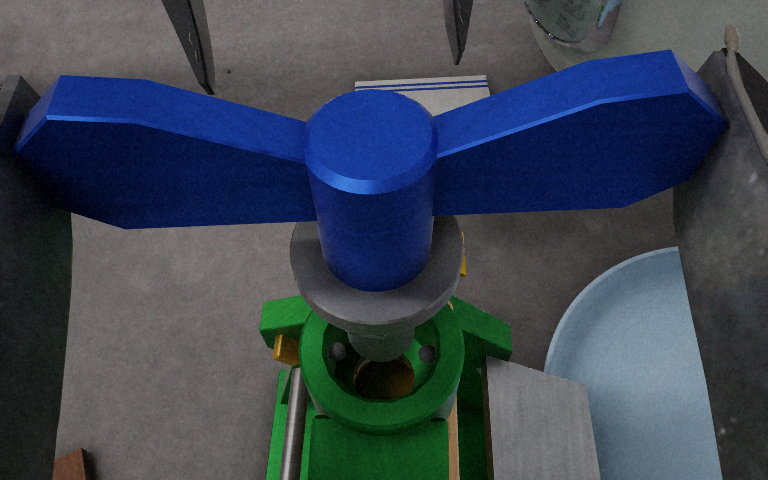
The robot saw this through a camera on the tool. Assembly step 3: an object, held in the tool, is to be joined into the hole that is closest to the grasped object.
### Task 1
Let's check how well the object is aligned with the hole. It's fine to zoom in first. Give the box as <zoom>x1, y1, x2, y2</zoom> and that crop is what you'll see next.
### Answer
<zoom>250, 200, 530, 480</zoom>
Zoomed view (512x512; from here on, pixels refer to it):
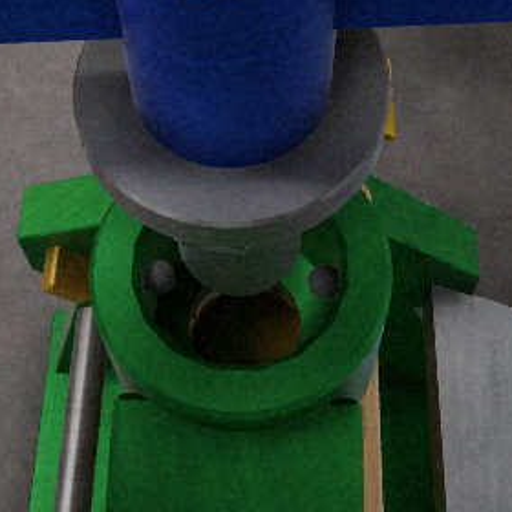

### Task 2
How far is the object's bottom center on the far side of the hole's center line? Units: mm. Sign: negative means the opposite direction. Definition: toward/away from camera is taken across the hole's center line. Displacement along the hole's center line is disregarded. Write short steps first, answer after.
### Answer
Bottom at x=240, y=243, hole at x=239, y=263
Gap along the axis ≈ 0.3 mm
Pushed straight in, it lands at x=240, y=245
Its miss has a component of 18.5 px away from the camera
Scale that way ≈ 9.43 px/mm
Offset = 18.5 / 9.43 = 2.0 mm
Answer: 2.0
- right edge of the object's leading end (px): x=300, y=239
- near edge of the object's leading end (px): x=244, y=301
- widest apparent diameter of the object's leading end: 121 px
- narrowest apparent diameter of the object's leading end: 112 px
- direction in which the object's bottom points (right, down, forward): [0.02, 0.54, 0.84]
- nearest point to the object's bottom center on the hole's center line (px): x=239, y=262
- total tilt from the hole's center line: 0°
